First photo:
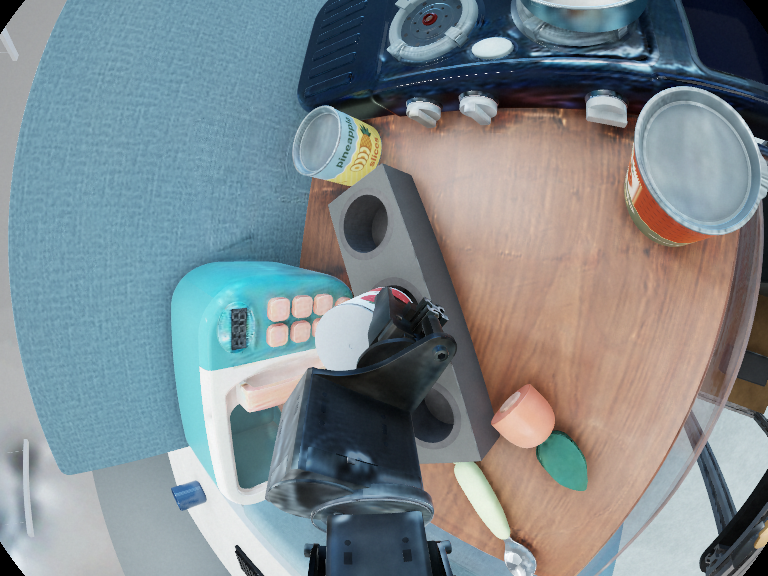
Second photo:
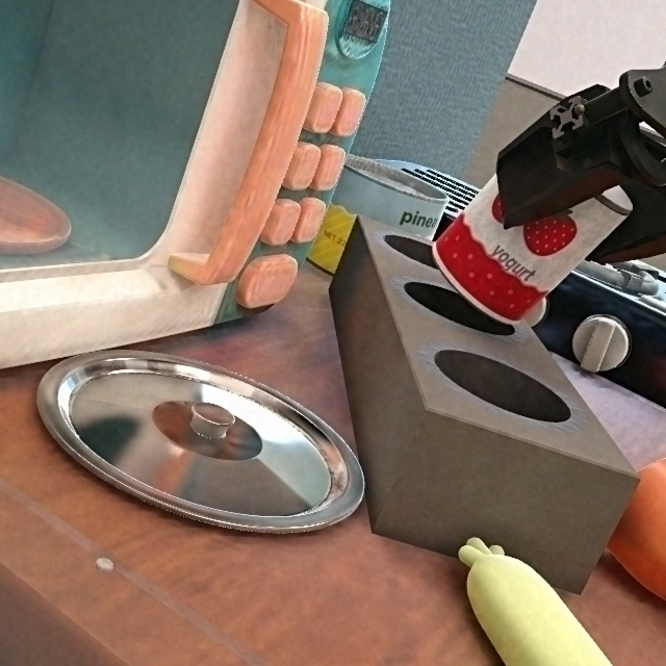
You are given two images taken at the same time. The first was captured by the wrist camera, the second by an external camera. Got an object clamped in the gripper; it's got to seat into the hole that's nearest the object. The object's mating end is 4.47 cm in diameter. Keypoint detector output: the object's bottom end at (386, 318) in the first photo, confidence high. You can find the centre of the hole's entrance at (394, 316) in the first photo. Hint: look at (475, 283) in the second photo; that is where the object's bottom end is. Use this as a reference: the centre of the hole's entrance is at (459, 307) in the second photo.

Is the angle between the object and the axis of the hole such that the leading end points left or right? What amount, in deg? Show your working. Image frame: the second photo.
Leading end at (475, 283)
30 mm back along its center line: (529, 227)
If it were straight, that would be at (507, 211)
The difference has a component of 26.5 px right
At about 2.72 px/mm, that's 26.5 / 2.72 = 9.7 mm
Its tail end leans asin(9.7 / 30) = 19° that way, so its leading end points left
So: Left, 19°

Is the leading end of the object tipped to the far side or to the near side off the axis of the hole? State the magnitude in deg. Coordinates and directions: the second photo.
Far side, 8°
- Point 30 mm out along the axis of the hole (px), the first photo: (366, 322)
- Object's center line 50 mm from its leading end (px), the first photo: (358, 340)
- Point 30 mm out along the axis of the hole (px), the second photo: (490, 236)
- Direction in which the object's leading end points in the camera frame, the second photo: [-0.59, 0.67, 0.44]
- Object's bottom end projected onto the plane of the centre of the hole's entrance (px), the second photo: (464, 309)
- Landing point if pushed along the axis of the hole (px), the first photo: (396, 316)

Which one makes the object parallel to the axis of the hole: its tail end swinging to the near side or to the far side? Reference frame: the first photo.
Far side

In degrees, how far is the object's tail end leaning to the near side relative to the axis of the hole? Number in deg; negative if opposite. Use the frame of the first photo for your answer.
18
